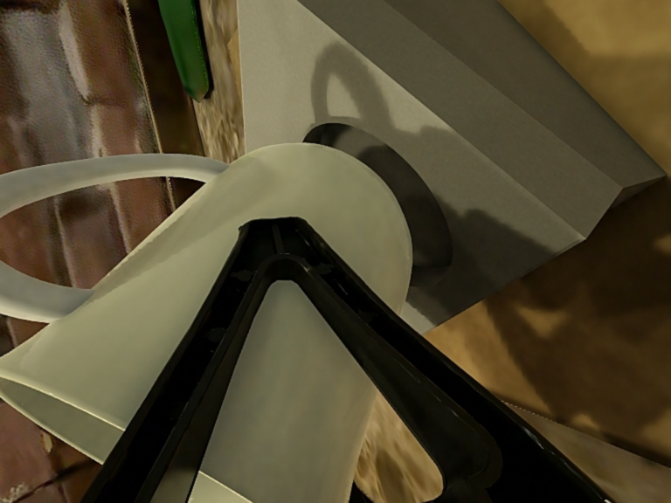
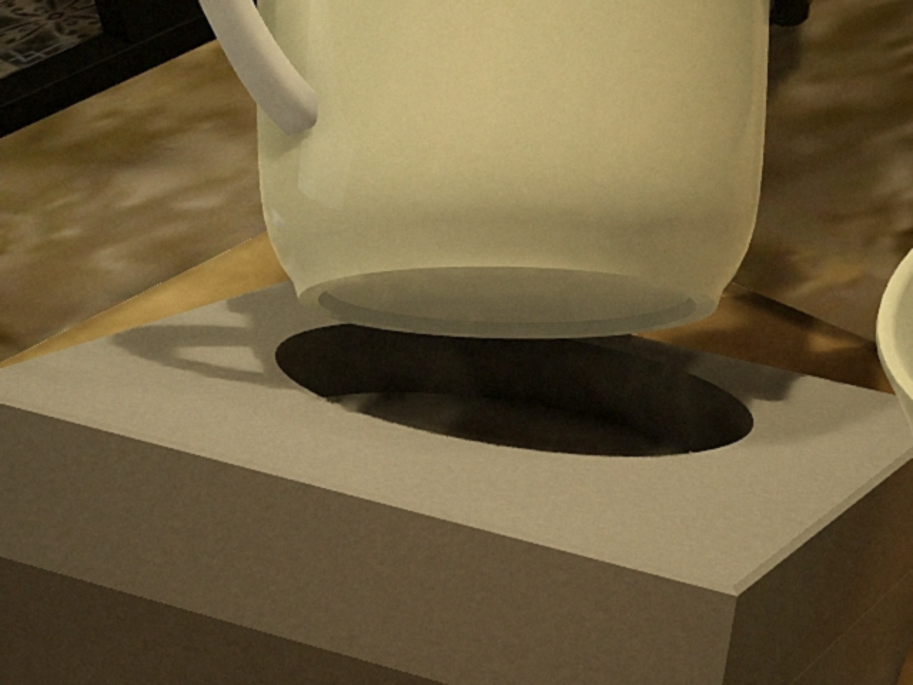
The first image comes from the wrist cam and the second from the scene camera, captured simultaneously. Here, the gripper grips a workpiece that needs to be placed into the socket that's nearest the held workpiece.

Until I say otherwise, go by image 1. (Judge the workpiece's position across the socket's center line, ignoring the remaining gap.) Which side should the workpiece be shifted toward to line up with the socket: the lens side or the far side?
the lens side
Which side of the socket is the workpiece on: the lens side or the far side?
the far side
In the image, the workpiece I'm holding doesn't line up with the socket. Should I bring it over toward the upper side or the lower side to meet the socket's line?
lower
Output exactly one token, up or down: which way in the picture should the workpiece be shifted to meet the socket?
down
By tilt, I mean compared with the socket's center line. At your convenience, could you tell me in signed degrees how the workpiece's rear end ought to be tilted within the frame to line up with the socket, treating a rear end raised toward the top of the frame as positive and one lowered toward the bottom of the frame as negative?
+13.9°
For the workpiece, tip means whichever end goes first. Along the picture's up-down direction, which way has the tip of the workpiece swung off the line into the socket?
Upward
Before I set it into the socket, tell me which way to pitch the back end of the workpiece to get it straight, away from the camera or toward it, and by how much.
Away from the camera by 18.9°
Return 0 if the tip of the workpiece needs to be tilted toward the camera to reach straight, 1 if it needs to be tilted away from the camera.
0
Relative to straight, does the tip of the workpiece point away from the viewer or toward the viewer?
away
